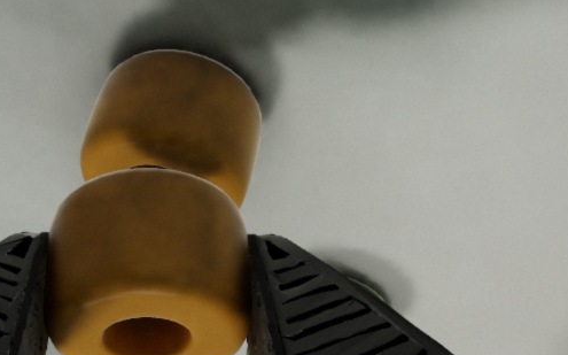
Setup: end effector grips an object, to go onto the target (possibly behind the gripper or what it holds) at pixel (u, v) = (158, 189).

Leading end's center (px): [148, 218]
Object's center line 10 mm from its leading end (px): [147, 279]
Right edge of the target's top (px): [236, 213]
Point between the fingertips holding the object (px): [148, 248]
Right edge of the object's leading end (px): [239, 227]
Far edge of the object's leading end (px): [134, 267]
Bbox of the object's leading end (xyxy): [55, 162, 241, 267]
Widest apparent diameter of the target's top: 163 px
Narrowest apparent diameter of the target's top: 93 px
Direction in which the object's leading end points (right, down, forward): [0.01, -0.77, 0.64]
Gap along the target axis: 13.6 mm
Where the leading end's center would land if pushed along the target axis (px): [170, 145]
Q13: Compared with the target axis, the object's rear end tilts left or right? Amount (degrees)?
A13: 13° right
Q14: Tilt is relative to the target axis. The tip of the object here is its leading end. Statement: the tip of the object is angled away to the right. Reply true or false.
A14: false
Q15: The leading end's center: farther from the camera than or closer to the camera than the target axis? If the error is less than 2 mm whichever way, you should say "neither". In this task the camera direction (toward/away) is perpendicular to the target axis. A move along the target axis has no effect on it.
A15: Closer
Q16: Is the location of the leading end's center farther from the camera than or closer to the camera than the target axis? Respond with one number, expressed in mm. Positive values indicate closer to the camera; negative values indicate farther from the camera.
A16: +12.2
